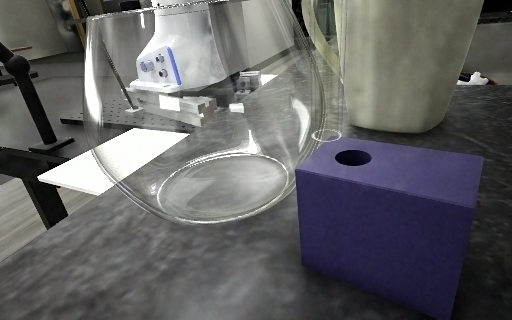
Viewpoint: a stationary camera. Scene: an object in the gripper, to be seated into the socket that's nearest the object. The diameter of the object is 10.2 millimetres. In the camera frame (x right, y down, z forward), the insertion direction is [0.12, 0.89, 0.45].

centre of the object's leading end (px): (326, 135)
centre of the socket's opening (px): (353, 157)
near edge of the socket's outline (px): (353, 165)
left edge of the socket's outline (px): (334, 157)
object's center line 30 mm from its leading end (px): (327, 42)
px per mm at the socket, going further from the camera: 1.3
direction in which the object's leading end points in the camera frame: [0.10, 0.86, 0.50]
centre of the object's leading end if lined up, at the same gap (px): (353, 134)
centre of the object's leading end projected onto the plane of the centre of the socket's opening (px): (326, 158)
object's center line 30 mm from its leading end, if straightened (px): (324, 41)
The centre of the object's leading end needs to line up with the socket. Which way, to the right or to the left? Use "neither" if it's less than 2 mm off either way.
right
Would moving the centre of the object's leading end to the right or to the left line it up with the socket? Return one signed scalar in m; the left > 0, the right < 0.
-0.009
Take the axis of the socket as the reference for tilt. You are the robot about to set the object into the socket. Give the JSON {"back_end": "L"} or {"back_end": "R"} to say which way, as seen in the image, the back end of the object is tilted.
{"back_end": "R"}
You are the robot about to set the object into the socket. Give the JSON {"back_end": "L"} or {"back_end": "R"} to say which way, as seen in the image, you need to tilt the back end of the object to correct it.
{"back_end": "L"}
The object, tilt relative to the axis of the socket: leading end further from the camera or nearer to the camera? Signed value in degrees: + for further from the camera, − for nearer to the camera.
2.7
